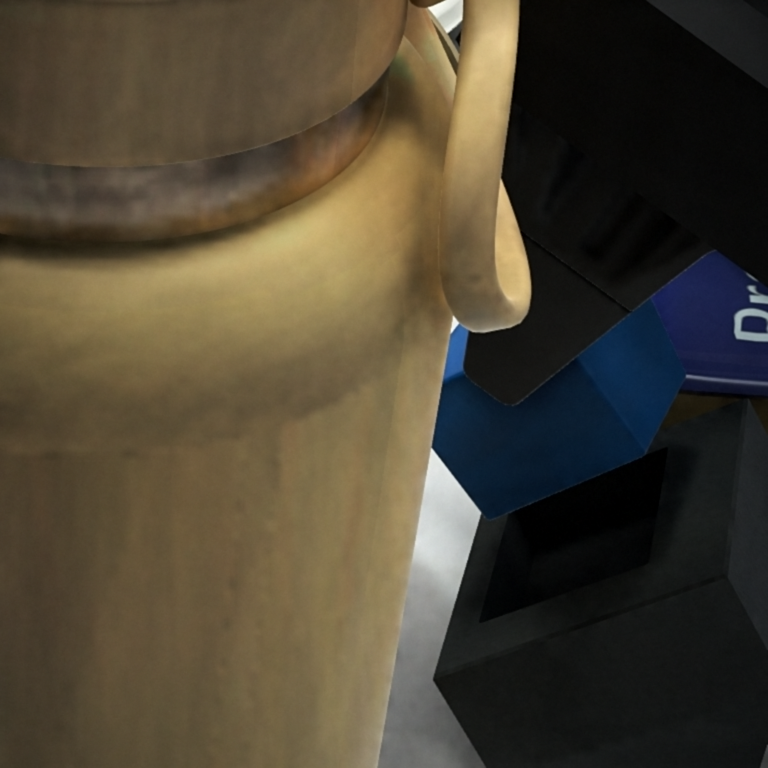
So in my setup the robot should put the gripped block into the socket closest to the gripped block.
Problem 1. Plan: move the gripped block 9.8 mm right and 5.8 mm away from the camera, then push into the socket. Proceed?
No. That move goes the wrong way. Swing the gripped block's back end 8 degrees towards the camera, pivoting on its leading end. Turn it 4 degrees counterclockwise, as seen from its back end. Move the gripped block 9.8 mm left and 5.8 mm away from the camera. Then push it straight in.
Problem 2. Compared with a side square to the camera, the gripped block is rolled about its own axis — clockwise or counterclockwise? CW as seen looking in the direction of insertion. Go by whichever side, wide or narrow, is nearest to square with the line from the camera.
Clockwise
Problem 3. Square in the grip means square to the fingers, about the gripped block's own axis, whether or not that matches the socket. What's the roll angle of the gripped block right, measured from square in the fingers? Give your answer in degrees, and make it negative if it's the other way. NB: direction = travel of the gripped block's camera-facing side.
0
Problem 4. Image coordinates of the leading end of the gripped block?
(589, 448)
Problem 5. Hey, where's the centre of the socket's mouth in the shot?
(575, 532)
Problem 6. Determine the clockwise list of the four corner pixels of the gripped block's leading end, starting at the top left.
(539, 440), (689, 375), (645, 457), (486, 524)
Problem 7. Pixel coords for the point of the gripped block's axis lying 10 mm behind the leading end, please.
(562, 402)
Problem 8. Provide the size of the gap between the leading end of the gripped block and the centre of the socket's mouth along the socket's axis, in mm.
16.1 mm
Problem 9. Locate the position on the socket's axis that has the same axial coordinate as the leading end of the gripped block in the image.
(536, 463)
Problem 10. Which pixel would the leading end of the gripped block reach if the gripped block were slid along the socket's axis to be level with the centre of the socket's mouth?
(628, 518)
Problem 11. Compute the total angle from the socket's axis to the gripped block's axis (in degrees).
8 degrees
